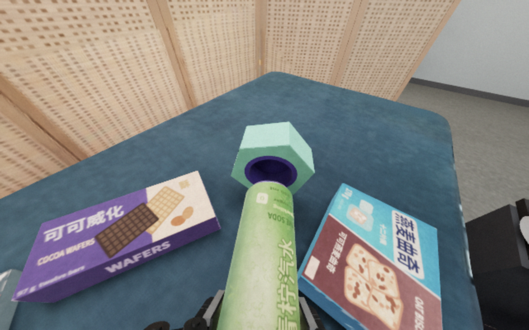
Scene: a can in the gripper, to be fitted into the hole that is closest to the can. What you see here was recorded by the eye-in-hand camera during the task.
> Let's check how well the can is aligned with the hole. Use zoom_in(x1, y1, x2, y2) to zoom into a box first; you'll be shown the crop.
zoom_in(120, 30, 420, 330)
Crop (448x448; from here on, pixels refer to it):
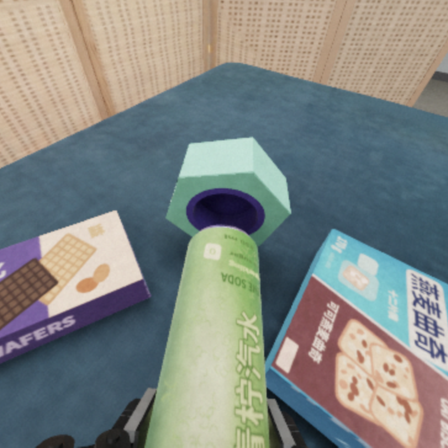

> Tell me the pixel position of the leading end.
[223, 244]

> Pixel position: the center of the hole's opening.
[224, 216]

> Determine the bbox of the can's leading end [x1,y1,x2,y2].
[193, 223, 253, 262]

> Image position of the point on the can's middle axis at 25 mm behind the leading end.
[221, 270]

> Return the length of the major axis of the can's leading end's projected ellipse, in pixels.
60

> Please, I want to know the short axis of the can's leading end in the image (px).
38

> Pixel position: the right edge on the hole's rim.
[257, 219]

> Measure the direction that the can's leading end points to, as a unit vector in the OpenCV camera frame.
[0.08, -0.65, 0.75]

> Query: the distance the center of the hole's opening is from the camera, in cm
22.2 cm

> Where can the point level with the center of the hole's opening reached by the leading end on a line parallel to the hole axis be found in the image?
[226, 215]

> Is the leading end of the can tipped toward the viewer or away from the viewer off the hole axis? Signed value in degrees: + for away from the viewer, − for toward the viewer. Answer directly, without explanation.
6
